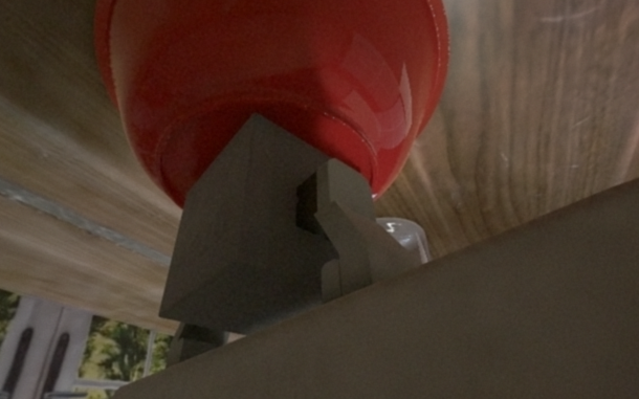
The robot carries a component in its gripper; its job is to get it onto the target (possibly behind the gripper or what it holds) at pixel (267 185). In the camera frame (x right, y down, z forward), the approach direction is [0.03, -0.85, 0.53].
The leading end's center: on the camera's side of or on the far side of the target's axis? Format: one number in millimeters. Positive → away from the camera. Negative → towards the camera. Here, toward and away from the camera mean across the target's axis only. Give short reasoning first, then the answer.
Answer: Leading end at (274, 186), target at (267, 185)
Gap along the axis ≈ 2.5 mm
Pushed straight on, it lands at (274, 181)
Its miss has a component of 4.8 px towards the camera
Scale that way ≈ 1.46 px/mm
Offset = 4.8 / 1.46 = 3.3 mm
Answer: -3.3

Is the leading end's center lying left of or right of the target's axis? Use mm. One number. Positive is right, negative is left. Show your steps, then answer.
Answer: Leading end at (274, 186), target at (267, 185)
Gap along the axis ≈ 2.5 mm
Pushed straight on, it lands at (274, 181)
Its miss has a component of 6.7 px right
Scale that way ≈ 2.39 px/mm
Offset = 6.7 / 2.39 = 2.8 mm
Answer: 2.8

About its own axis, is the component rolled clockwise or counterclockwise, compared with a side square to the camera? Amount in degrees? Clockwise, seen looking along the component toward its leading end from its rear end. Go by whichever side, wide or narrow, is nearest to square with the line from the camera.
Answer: Clockwise, 34 deg

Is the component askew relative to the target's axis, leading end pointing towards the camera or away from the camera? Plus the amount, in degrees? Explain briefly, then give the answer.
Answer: If it were straight, the component would be seen about 53° from end-on
It's seen about 50° from end-on
Its rear end leans 53 - 50 = 3° towards the camera, so its leading end points away from the camera
Answer: Away, 3 deg

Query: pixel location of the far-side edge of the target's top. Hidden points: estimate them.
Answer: (265, 226)

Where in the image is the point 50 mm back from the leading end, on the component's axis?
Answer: (268, 303)

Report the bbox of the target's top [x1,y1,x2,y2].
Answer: [183, 123, 350, 226]

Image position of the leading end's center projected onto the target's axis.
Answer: (267, 190)

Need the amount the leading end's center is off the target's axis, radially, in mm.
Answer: 4.4 mm
